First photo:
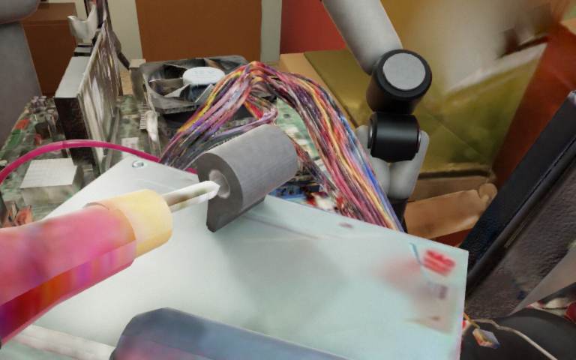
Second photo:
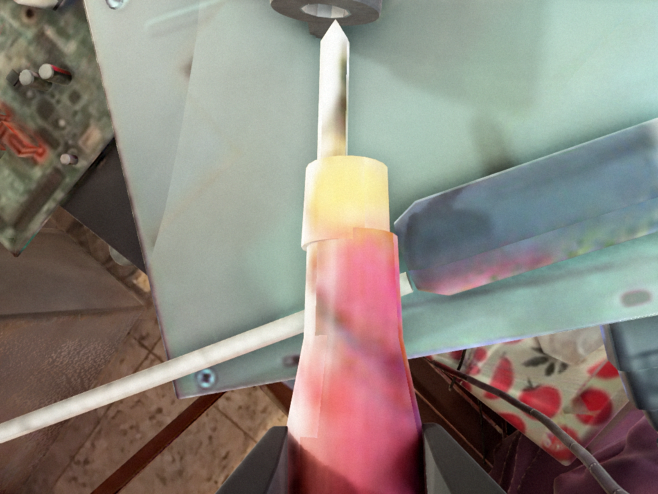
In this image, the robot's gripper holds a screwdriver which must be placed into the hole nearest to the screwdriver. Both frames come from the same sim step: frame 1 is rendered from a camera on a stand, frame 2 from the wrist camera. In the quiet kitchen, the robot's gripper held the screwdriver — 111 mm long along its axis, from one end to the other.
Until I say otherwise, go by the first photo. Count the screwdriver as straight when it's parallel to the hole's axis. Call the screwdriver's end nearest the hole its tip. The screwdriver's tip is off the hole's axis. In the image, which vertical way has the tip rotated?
Down
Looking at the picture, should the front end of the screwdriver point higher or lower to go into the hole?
higher
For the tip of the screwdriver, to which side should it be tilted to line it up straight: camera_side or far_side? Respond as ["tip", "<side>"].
["tip", "camera_side"]
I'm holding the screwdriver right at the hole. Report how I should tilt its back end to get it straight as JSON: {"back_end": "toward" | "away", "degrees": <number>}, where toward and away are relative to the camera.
{"back_end": "away", "degrees": 18}
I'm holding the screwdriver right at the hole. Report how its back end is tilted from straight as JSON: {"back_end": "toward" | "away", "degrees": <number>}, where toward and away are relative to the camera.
{"back_end": "toward", "degrees": 18}
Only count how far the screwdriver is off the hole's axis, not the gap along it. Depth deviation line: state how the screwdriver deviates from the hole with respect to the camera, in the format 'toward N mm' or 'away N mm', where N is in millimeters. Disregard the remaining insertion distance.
toward 3 mm
